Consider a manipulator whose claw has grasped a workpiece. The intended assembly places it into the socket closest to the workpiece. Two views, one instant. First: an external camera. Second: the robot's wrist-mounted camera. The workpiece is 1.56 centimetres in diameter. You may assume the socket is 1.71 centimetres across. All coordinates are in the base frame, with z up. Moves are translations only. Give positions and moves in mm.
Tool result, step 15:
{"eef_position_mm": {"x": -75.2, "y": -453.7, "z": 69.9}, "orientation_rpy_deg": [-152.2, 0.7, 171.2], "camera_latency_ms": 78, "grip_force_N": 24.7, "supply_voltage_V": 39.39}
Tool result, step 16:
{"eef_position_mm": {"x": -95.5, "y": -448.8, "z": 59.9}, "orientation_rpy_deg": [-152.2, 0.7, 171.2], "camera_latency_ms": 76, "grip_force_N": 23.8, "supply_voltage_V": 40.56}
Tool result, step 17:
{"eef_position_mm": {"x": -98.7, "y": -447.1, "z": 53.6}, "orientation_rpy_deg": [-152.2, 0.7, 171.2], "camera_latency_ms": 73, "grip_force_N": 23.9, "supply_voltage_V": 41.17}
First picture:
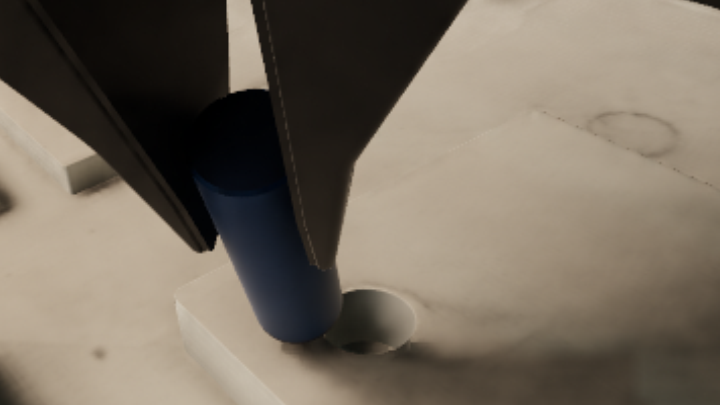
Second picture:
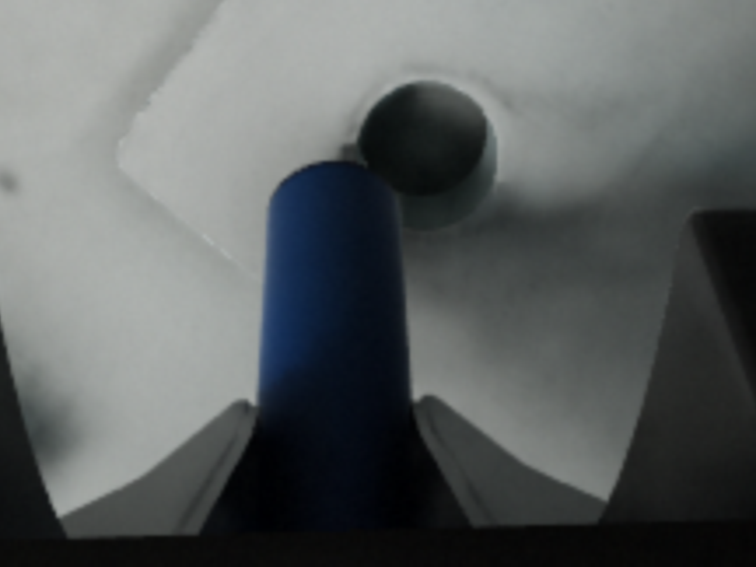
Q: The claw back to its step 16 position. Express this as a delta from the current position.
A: {"x": 3.2, "y": -1.7, "z": 6.3}
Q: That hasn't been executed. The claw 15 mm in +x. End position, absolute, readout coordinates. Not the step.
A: {"x": -83.7, "y": -447.1, "z": 53.6}
